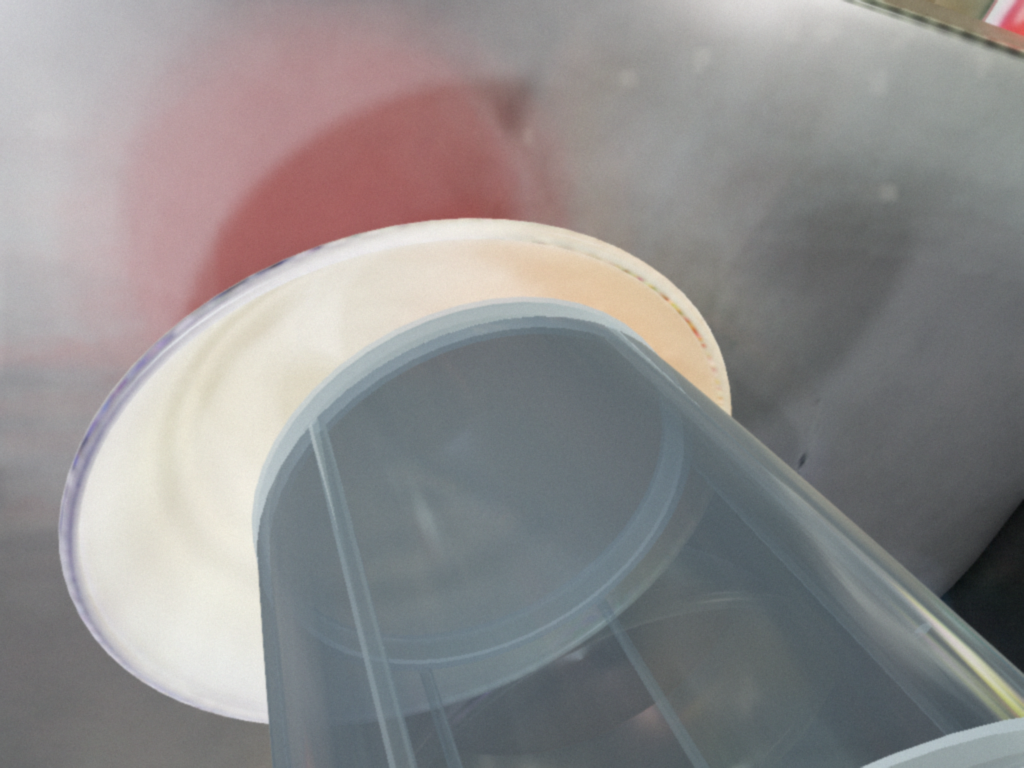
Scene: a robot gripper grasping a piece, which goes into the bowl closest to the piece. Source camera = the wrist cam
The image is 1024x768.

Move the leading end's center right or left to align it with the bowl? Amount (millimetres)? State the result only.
Left, 16.5 mm
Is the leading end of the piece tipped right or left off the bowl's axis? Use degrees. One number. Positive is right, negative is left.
-3
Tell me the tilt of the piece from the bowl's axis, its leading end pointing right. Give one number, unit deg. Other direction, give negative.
-3
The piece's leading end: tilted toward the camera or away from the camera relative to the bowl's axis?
Away
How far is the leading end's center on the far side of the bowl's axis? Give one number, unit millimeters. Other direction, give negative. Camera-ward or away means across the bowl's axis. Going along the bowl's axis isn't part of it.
-15.2
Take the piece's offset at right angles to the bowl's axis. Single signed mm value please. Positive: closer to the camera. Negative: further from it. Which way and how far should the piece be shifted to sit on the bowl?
-15.2
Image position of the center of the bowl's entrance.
[434, 527]
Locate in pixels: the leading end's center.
[479, 490]
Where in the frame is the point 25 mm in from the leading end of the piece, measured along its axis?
[510, 550]
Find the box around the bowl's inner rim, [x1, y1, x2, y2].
[77, 238, 720, 722]
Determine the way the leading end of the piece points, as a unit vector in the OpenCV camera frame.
[-0.36, -0.55, 0.75]
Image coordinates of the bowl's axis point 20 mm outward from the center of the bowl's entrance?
[451, 576]
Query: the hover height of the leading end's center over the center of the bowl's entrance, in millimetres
6.5 mm
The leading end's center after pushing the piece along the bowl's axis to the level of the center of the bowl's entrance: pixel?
[473, 475]
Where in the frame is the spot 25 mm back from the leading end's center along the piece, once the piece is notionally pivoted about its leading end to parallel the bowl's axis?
[506, 553]
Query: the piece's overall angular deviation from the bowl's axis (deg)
4°
